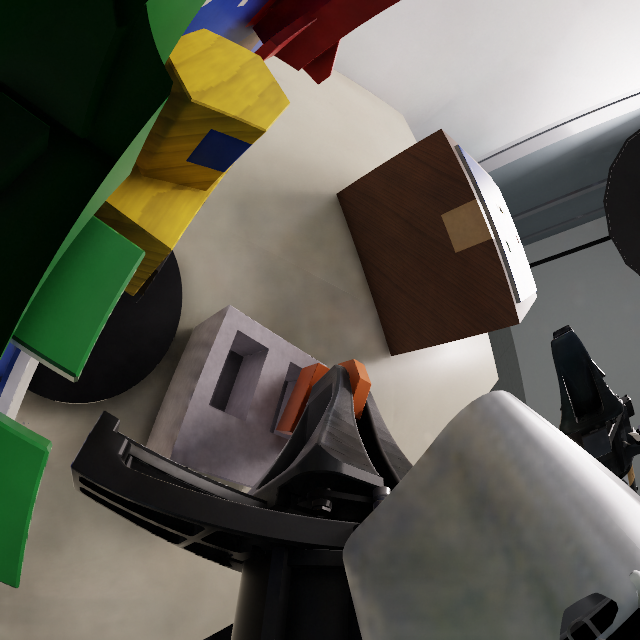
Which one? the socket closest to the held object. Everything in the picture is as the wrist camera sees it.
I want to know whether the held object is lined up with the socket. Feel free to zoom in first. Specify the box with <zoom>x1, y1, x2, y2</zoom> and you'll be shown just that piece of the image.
<zoom>230, 300, 440, 510</zoom>
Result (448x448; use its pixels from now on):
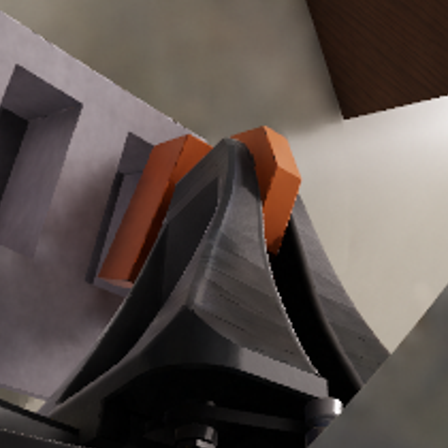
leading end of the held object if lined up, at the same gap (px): (148, 217)
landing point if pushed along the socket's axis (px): (143, 224)
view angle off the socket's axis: 38°
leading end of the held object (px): (154, 223)

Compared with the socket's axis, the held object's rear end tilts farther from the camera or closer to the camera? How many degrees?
closer, 15°

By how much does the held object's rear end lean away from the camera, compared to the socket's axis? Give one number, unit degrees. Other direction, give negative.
-15

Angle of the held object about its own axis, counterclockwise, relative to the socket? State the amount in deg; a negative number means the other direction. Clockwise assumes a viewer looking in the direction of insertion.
-5

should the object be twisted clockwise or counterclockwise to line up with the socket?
counterclockwise
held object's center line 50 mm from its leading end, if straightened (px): (299, 208)
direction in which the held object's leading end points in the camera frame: [-0.46, 0.28, 0.85]

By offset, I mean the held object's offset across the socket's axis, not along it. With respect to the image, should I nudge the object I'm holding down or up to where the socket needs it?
up

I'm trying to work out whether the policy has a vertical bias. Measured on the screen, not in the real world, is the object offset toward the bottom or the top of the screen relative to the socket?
Bottom
